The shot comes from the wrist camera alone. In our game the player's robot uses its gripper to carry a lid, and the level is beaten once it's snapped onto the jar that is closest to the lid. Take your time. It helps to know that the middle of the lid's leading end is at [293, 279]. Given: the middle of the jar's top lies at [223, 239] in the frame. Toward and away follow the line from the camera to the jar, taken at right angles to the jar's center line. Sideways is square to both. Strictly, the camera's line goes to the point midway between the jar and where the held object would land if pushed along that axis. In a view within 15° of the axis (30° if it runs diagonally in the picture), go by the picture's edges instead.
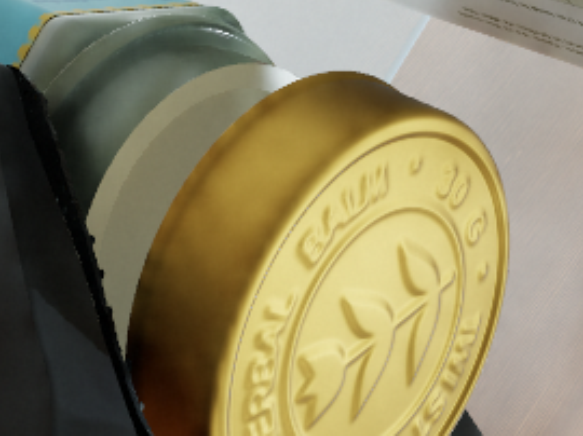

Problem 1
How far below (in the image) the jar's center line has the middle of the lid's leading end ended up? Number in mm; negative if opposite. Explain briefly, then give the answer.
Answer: Leading end at [293, 279], jar at [223, 239]
Gap along the axis ≈ 9.8 mm
Pushed straight on, it lands at [223, 240]
Its miss has a component of 0.2 px toward the bottom of the picture
Scale that way ≈ 10.48 px/mm
Offset = 0.2 / 10.48 = 0.0 mm
Answer: 0.0
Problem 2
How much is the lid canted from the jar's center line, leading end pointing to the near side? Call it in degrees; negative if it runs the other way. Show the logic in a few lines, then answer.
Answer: Leading end at [293, 279]
10 mm back along its center line: [376, 330]
If it were straight, that would be at [374, 326]
The difference has a component of 4.2 px to the far side
At about 7.12 px/mm, that's 4.2 / 7.12 = 0.6 mm
Its tail end leans asin(0.6 / 10) = 3° that way, so its leading end points to the near side
Answer: 3
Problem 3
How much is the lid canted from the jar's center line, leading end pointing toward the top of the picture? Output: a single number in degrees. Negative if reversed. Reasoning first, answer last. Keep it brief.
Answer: Leading end at [293, 279]
10 mm back along its center line: [376, 330]
If it were straight, that would be at [374, 326]
The difference has a component of 3.2 px toward the bottom of the picture
At about 12.07 px/mm, that's 3.2 / 12.07 = 0.3 mm
Its tail end leans asin(0.3 / 10) = 2° that way, so its leading end points toward the top of the picture
Answer: 2
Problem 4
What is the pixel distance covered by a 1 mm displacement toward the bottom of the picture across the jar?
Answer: 10.5
